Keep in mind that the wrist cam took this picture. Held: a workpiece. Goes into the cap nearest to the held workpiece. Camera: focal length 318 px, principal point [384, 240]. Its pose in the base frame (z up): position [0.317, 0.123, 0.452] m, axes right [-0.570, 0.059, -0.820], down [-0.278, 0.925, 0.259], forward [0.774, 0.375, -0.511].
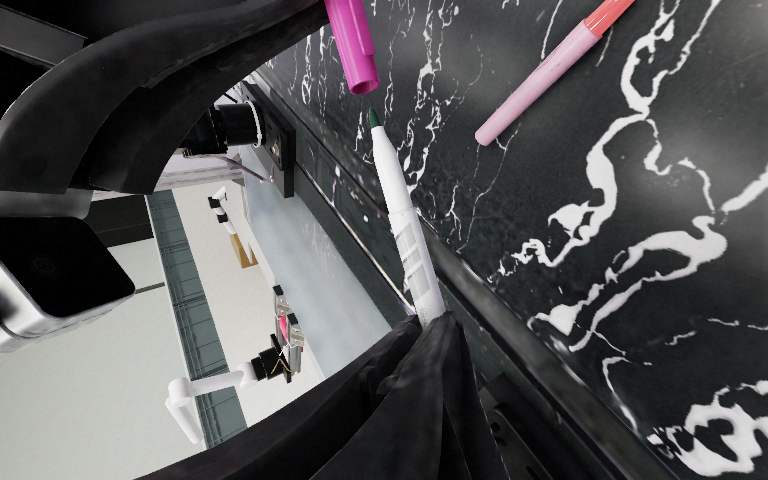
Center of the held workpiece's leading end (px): [370, 108]
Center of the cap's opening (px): [365, 87]
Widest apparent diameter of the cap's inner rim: 27 px
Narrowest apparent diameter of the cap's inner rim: 10 px
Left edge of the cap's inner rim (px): [352, 91]
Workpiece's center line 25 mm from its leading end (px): [392, 179]
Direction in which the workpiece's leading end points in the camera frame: [-0.29, -0.95, -0.10]
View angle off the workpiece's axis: 74°
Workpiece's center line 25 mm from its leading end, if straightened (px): [390, 180]
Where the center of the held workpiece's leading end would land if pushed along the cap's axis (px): [364, 83]

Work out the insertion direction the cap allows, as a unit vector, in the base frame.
[0.35, -0.94, 0.01]

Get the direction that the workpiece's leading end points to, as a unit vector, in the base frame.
[0.35, -0.94, 0.05]

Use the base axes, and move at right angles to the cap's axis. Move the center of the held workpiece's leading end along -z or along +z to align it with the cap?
-z

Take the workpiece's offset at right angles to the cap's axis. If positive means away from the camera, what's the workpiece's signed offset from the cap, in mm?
-3.4 mm

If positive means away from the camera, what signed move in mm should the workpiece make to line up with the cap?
+3.4 mm

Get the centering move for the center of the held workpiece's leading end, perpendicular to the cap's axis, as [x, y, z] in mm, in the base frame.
[2.6, 1.0, -1.9]
